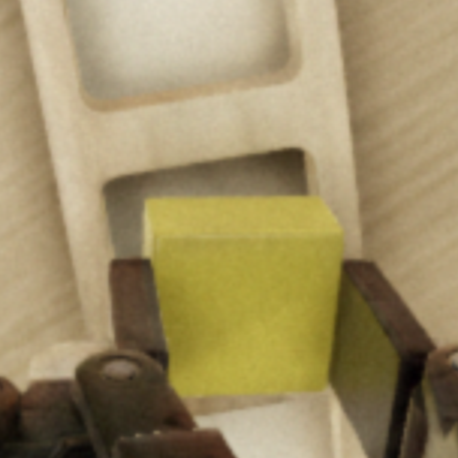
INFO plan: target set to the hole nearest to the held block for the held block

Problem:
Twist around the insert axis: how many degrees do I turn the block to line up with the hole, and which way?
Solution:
10°, counterclockwise
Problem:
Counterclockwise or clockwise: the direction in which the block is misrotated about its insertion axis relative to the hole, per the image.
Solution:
clockwise
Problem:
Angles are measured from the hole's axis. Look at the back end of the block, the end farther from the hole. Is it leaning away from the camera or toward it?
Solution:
Away
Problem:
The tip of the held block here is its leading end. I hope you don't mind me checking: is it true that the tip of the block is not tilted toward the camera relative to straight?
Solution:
No
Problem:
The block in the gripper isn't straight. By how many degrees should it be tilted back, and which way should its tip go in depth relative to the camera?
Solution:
4°, tip away from the camera
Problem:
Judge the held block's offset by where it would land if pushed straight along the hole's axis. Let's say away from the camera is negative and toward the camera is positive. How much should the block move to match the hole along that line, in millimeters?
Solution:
+1.0 mm
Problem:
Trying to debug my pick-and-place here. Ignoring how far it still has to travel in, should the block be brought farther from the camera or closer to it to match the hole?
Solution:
Closer
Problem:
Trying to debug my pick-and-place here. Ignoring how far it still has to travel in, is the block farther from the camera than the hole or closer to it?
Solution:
Farther
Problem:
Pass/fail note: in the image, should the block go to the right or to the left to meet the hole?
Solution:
To the left
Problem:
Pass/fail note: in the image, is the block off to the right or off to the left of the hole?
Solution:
Off to the right
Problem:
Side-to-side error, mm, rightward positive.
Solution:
0.9 mm
